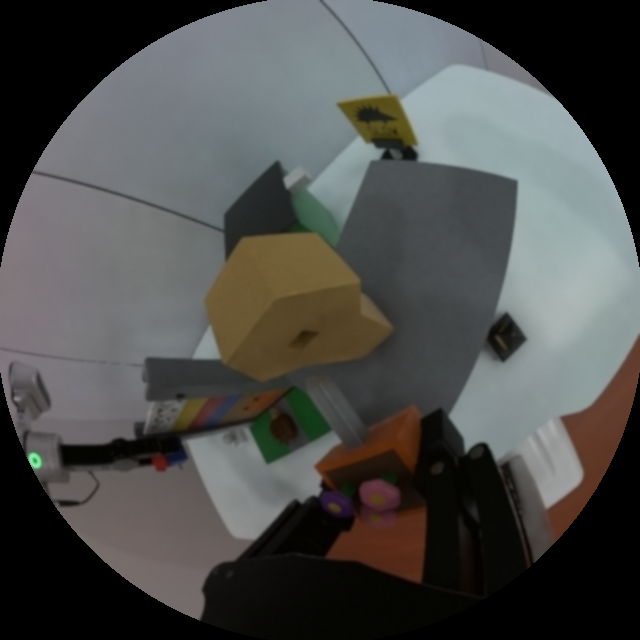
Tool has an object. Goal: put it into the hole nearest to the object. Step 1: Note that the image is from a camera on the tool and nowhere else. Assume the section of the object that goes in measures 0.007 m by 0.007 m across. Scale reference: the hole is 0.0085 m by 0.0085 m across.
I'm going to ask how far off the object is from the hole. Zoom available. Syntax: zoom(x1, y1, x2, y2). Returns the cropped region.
zoom(230, 300, 400, 470)
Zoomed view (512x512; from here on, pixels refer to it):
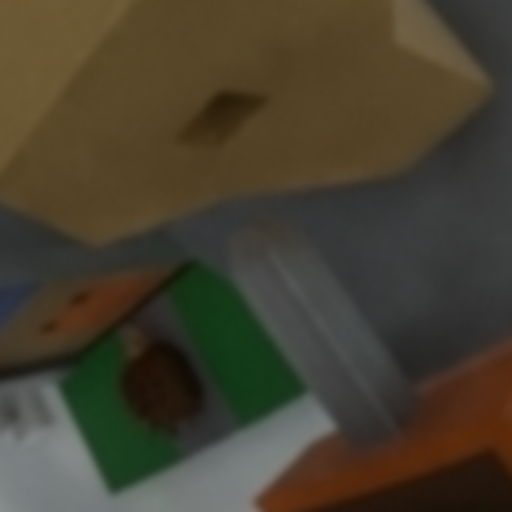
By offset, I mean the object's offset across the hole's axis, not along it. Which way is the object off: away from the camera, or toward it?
away
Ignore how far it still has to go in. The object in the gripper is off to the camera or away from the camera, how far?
Away from the camera, 11.4 mm.
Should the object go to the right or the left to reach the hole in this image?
The right
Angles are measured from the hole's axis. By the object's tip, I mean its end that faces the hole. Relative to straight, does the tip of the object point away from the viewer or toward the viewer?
toward
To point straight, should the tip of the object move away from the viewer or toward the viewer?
away
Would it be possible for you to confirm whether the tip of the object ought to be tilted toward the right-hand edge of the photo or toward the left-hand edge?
It ought to be tilted toward the right-hand edge.
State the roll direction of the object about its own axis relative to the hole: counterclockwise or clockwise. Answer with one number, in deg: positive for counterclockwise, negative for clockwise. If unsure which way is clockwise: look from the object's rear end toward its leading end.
6.2
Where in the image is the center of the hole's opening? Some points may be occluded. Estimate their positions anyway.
(220,120)
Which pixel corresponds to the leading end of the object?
(247,226)
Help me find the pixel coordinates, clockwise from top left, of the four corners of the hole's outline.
(219,90), (271,96), (220,146), (166,145)
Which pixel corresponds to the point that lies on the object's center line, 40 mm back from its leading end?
(446,503)
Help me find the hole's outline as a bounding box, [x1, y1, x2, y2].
[166, 90, 271, 146]
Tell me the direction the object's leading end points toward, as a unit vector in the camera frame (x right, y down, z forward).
[-0.56, -0.78, 0.27]
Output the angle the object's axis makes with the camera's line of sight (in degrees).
85.1°
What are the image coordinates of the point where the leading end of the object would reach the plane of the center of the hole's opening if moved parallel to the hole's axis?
(215,171)
